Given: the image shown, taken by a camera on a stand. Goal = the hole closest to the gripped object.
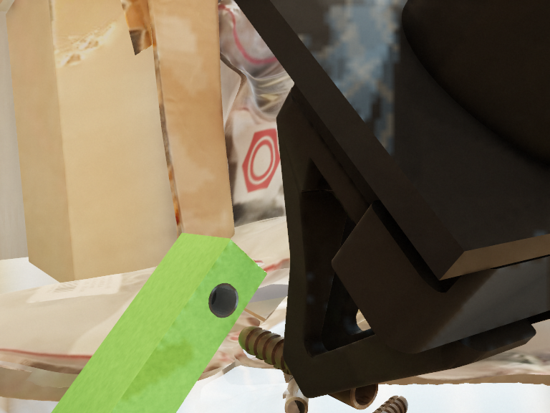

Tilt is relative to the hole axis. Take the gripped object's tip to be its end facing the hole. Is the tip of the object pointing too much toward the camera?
Yes
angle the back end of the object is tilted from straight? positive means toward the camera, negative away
-3°
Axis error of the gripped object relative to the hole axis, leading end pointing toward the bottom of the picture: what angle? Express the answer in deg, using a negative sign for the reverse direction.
-4
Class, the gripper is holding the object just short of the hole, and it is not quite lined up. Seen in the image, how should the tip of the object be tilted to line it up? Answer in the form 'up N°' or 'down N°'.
down 4°
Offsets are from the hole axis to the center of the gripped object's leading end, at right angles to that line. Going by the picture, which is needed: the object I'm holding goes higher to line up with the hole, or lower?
higher
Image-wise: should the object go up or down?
Up
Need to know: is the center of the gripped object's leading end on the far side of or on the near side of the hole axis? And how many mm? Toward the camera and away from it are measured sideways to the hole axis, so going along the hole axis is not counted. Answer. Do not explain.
far side, 3.7 mm
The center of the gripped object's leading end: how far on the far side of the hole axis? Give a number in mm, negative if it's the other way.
3.7
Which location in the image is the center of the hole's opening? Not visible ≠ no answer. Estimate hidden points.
[223, 300]
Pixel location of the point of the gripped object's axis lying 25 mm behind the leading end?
[296, 360]
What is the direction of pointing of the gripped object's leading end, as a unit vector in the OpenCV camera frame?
[-0.60, -0.11, 0.79]
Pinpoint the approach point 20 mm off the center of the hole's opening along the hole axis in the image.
[257, 309]
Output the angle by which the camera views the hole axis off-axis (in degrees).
32°
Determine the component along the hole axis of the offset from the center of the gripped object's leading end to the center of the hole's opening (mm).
13.6 mm
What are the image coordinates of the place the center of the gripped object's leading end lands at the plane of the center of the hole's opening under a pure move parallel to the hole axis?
[224, 329]
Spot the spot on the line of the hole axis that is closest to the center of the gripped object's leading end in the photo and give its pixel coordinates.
[246, 306]
